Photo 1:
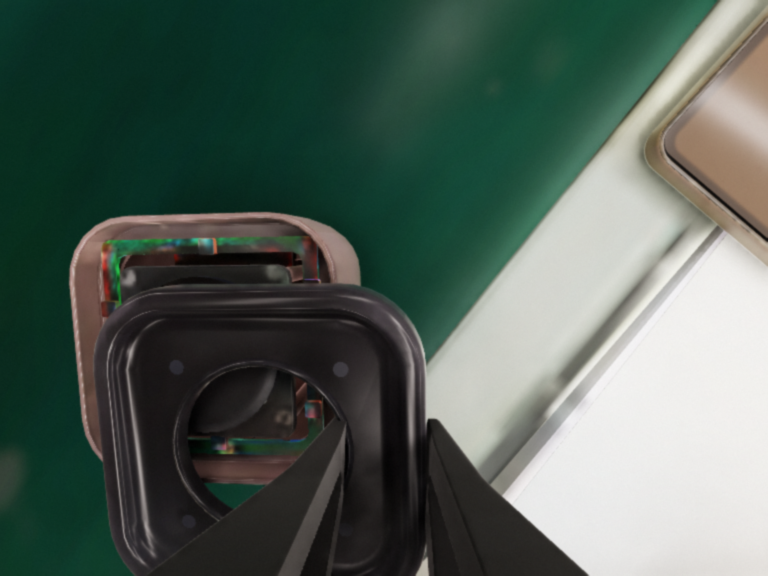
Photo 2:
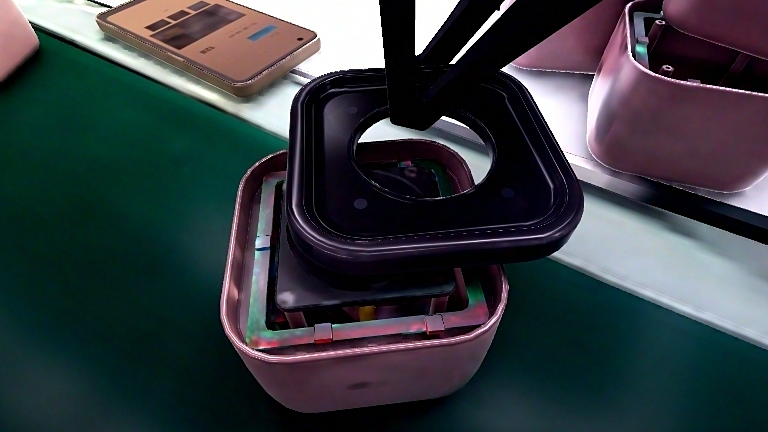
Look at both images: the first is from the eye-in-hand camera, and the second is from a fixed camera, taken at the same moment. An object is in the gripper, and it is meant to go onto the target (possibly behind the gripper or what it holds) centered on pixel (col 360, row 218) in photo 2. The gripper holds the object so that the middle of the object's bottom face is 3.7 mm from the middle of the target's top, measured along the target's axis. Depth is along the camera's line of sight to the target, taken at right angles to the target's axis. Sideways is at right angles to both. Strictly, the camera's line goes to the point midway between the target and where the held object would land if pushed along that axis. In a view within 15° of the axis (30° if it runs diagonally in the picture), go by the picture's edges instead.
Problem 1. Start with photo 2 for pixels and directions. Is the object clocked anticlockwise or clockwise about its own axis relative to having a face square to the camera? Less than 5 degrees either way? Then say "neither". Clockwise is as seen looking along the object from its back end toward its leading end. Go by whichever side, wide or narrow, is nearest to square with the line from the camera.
Anticlockwise

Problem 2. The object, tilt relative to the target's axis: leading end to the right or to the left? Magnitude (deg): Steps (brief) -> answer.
Leading end at x=421, y=157
10 mm back along its center line: x=424, y=135
If it were straight, that would be at x=423, y=135
The difference has a component of 0.7 px to the right
At about 3.07 px/mm, that's 0.7 / 3.07 = 0.2 mm
Its back end leans asin(0.2 / 10) = 1° that way, so its leading end points to the left
Answer: Left, 1 degree

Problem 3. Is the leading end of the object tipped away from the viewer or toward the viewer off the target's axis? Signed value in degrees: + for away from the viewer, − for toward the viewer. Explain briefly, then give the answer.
Leading end at x=421, y=157
10 mm back along its center line: x=424, y=135
If it were straight, that would be at x=423, y=135
The difference has a component of 0.2 px toward the viewer
At about 2.0 px/mm, that's 0.2 / 2.0 = 0.1 mm
Its back end leans asin(0.1 / 10) = 1° that way, so its leading end points away from the viewer
Answer: 1

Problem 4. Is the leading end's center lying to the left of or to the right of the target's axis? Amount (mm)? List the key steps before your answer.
Leading end at x=421, y=157, target at x=360, y=218
Gap along the axis ≈ 3.7 mm
Pushed straight on, it lands at x=421, y=165
Its miss has a component of 60.6 px to the right
Scale that way ≈ 2.99 px/mm
Offset = 60.6 / 2.99 = 20.3 mm
Answer: Right, 20.3 mm

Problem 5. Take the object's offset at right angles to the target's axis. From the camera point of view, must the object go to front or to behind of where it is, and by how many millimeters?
To front, 24.0 mm
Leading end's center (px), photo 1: x=267, y=440
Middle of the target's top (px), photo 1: x=198, y=356
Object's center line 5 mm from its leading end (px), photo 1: x=260, y=449
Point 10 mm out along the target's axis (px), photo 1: x=177, y=367
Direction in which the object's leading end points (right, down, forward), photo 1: [0.09, -0.11, 0.99]
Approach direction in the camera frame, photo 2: [0.01, 0.63, 0.77]
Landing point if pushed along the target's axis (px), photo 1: x=272, y=434

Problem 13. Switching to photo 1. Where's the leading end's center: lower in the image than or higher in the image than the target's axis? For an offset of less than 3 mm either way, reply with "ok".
Lower
